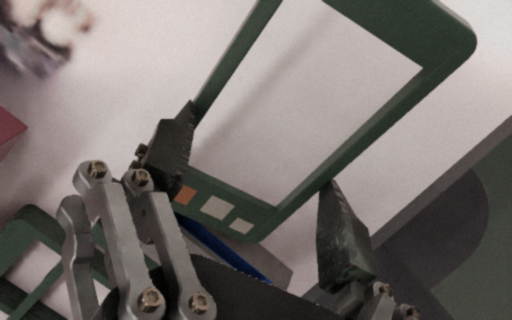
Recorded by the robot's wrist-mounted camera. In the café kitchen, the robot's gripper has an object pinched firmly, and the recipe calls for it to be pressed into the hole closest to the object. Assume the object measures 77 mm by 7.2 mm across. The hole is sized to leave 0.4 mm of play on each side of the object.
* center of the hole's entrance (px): (216, 245)
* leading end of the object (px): (198, 218)
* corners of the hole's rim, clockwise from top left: (169, 200), (265, 277), (261, 289), (162, 210)
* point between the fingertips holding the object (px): (263, 140)
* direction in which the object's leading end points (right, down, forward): [-0.51, 0.57, 0.64]
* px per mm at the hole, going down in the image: 1.7
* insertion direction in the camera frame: [-0.60, 0.38, 0.71]
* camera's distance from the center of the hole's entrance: 27.0 cm
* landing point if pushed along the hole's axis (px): (194, 220)
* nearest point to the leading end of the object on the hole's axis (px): (221, 243)
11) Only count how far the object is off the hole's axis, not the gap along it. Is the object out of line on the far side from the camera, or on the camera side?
On the camera side, 6.1 mm.
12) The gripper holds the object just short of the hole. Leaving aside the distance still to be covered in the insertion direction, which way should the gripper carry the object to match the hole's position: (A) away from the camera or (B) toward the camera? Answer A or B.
A
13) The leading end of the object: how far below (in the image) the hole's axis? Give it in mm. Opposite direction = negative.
-19.1
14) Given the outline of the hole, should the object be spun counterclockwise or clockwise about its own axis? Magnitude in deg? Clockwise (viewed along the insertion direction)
clockwise, 11°
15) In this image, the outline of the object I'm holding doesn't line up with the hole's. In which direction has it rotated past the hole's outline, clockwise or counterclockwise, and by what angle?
Counterclockwise, 11°.
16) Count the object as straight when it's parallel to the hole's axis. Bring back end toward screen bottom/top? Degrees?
Toward screen bottom, 13°
